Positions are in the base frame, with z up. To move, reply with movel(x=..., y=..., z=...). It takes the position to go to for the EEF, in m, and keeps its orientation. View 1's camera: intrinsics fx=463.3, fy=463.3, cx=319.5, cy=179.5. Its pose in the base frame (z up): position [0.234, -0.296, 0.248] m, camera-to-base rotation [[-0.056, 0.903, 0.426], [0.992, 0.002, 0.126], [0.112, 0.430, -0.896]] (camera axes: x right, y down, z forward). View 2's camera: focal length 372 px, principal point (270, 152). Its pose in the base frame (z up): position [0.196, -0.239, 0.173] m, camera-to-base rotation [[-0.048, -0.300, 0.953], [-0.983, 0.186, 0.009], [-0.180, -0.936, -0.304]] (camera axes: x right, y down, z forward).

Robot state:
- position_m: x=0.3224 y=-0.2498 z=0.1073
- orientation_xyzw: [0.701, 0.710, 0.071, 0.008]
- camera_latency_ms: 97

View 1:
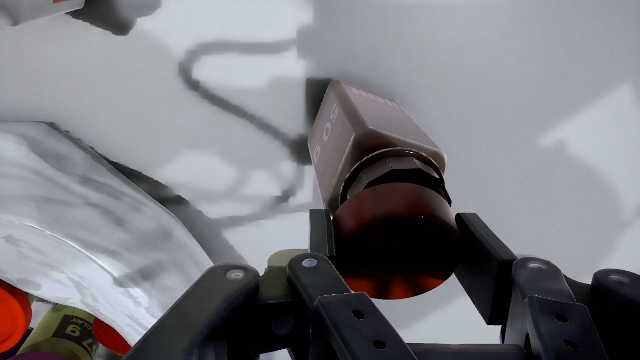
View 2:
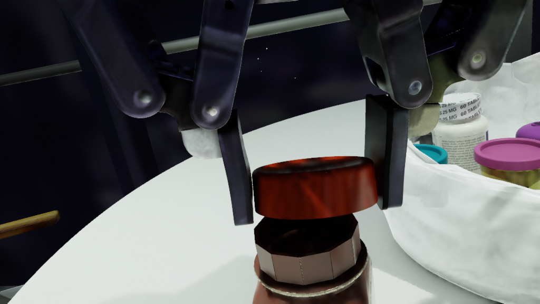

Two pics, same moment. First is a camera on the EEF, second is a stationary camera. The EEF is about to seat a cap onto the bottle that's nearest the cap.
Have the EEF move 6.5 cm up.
movel(x=0.3224, y=-0.2498, z=0.1723)
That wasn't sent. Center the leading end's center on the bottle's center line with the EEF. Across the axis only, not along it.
movel(x=0.3200, y=-0.2444, z=0.1073)
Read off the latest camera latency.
97 ms
